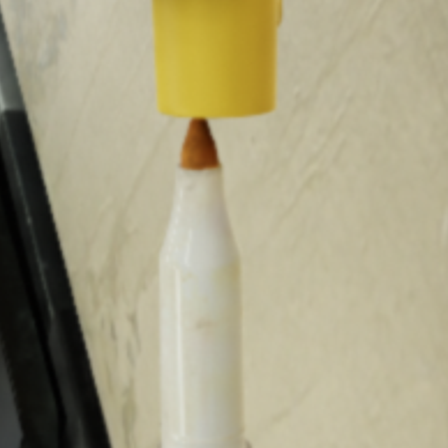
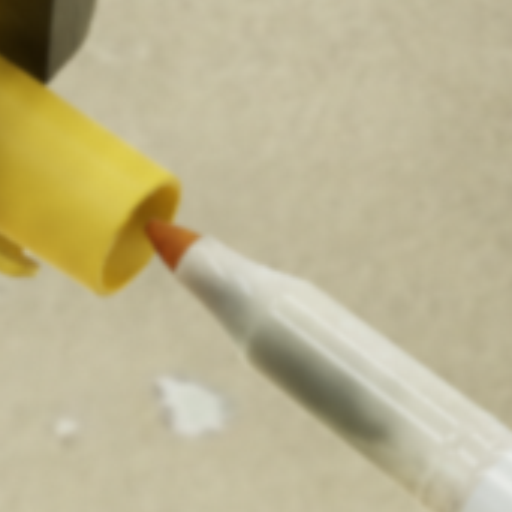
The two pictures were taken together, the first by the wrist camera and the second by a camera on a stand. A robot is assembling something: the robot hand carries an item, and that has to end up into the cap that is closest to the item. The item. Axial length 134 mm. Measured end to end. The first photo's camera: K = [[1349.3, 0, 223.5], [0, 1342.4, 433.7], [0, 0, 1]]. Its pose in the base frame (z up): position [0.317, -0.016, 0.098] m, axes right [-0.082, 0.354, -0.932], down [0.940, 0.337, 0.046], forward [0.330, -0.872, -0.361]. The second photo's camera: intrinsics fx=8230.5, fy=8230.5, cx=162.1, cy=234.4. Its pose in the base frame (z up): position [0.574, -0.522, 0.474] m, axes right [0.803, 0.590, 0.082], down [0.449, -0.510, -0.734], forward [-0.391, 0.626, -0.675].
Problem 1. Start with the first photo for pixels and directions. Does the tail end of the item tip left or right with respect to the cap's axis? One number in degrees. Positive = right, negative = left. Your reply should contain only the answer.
-1
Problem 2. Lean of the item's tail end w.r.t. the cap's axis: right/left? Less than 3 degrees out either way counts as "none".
none
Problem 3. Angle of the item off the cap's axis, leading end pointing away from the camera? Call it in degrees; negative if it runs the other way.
-4
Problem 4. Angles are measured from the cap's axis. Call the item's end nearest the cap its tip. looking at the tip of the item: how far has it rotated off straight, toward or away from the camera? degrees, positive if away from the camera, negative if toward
-4°
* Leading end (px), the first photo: [199, 115]
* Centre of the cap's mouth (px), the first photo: [216, 109]
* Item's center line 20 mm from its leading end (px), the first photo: [202, 322]
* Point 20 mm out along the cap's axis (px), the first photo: [221, 320]
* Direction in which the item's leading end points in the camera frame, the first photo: [-0.01, -0.90, -0.43]
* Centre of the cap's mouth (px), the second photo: [139, 237]
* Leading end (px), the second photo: [148, 224]
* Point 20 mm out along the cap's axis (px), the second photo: [349, 378]
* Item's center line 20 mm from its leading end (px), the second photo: [346, 376]
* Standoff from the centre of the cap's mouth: 0.4 mm
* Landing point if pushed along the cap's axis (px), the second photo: [143, 221]
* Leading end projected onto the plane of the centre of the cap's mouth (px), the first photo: [198, 111]
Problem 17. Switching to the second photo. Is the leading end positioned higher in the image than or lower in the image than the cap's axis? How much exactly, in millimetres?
1.2 mm higher
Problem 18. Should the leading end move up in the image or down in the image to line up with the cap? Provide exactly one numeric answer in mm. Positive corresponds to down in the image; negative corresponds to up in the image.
1.2
